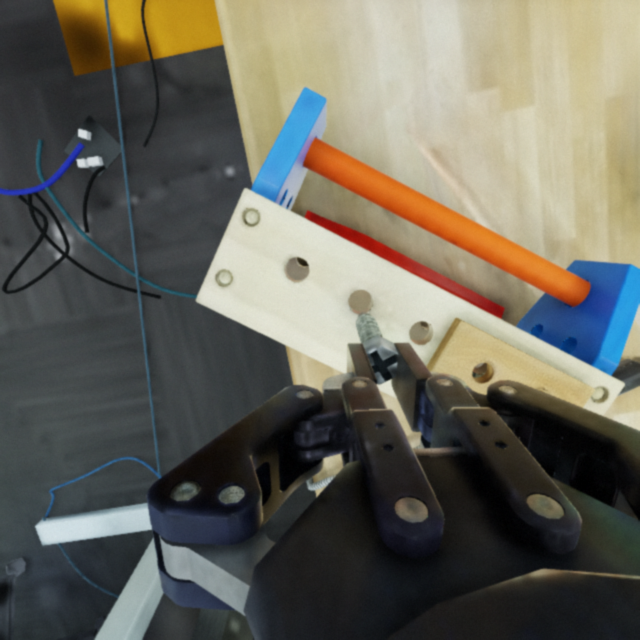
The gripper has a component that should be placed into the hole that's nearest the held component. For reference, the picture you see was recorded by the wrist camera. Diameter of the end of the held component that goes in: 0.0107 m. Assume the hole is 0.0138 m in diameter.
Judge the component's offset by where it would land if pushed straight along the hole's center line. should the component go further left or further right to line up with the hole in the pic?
further left

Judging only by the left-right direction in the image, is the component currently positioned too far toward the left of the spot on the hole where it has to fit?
No

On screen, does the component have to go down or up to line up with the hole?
Up

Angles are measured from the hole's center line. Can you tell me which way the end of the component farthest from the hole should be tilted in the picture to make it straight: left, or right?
Left

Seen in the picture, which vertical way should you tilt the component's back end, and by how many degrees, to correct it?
Up, 12°

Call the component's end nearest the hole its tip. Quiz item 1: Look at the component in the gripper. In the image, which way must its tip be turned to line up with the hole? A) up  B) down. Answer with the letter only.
B
